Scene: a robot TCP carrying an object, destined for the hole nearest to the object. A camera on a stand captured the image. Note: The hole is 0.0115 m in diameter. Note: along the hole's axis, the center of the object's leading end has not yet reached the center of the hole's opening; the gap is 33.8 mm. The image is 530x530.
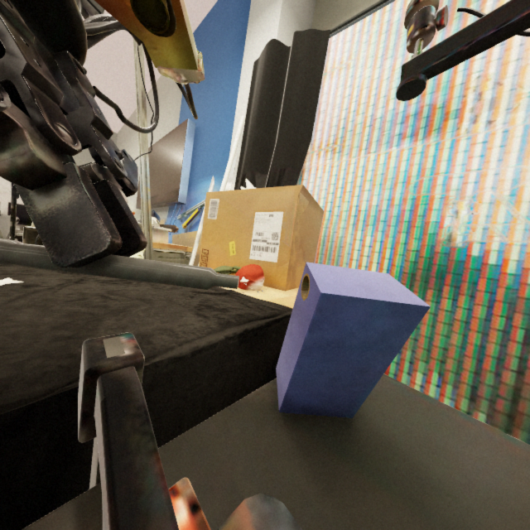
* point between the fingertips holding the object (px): [105, 256]
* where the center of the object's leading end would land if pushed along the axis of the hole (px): [309, 291]
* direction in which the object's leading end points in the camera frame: [0.99, 0.14, 0.06]
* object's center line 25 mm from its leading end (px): [182, 275]

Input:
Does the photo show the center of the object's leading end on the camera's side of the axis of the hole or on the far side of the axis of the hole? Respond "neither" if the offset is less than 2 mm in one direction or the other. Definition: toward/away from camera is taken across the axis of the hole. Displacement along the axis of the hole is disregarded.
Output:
camera's side

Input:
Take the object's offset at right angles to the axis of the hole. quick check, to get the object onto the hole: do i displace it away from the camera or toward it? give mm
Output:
away from the camera, 7.9 mm
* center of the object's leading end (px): [238, 282]

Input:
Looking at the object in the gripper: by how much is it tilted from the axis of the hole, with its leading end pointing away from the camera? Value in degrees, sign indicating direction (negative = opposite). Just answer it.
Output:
-1

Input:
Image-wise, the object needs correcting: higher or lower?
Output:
Higher

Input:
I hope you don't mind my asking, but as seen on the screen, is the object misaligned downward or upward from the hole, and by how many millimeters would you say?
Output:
Downward, 2.1 mm
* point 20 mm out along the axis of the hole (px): [266, 281]
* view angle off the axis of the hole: 72°
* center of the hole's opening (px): [305, 286]
